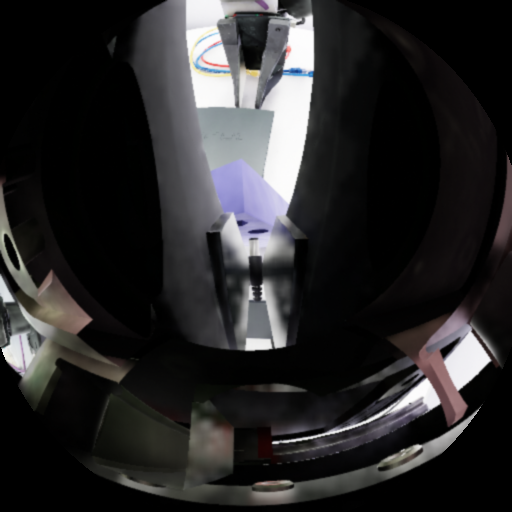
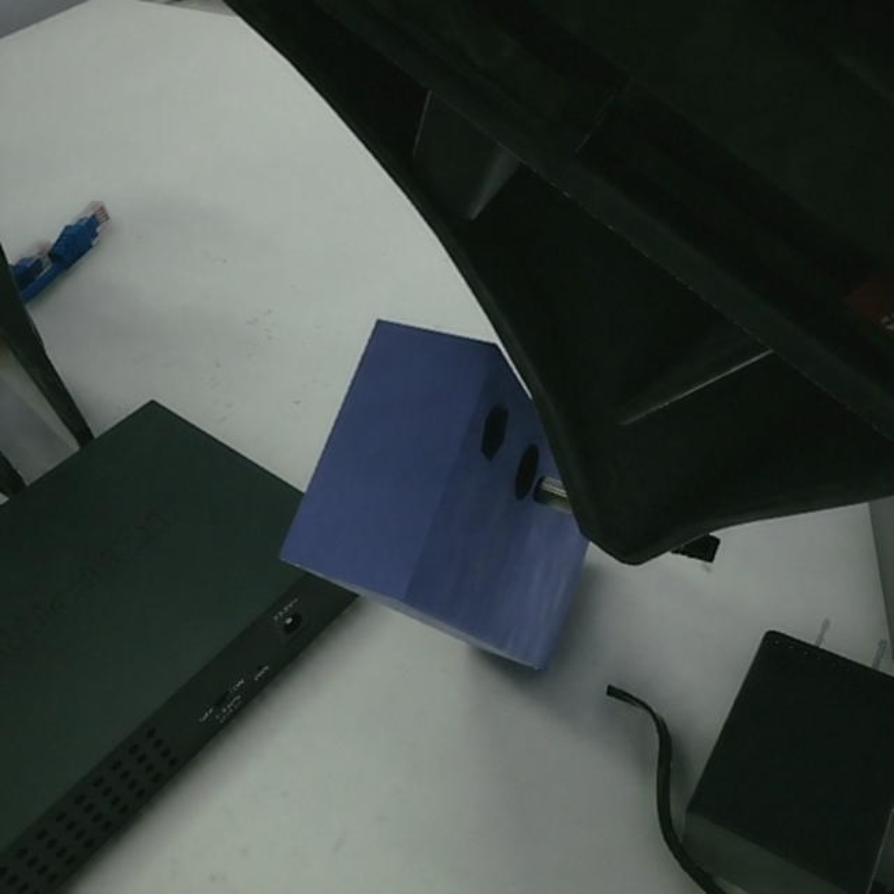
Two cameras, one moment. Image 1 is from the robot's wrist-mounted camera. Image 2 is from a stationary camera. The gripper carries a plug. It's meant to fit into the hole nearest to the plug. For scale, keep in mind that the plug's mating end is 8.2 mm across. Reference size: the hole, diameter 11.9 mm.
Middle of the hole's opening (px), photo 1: (258, 231)
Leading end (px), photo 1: (253, 238)
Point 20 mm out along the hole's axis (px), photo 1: (260, 266)
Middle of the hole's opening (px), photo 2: (527, 471)
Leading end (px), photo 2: (537, 488)
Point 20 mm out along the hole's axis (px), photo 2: (622, 497)
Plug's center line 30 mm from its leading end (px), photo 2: (685, 540)
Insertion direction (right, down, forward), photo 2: [-0.88, -0.24, 0.41]
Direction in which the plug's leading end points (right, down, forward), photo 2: [-0.89, -0.31, 0.34]
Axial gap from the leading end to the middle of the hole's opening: 3.5 mm
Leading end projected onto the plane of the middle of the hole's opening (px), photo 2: (521, 483)
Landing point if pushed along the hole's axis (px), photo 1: (253, 232)
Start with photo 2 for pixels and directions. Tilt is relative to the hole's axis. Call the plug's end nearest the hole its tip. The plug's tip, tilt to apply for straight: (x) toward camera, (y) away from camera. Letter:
y
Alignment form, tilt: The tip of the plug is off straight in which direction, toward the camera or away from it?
The tip is off straight by 4° toward the camera.
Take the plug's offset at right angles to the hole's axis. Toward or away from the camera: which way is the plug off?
Toward the camera
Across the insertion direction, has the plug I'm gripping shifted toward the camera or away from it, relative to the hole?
It has shifted toward the camera.
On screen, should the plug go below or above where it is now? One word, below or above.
above
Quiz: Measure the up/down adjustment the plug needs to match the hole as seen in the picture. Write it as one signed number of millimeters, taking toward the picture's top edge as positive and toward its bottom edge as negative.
+2.6 mm
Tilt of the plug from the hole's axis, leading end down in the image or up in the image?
Up
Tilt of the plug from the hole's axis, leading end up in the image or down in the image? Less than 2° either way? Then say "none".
Up
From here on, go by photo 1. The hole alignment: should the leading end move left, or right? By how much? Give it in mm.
Right, 2.9 mm
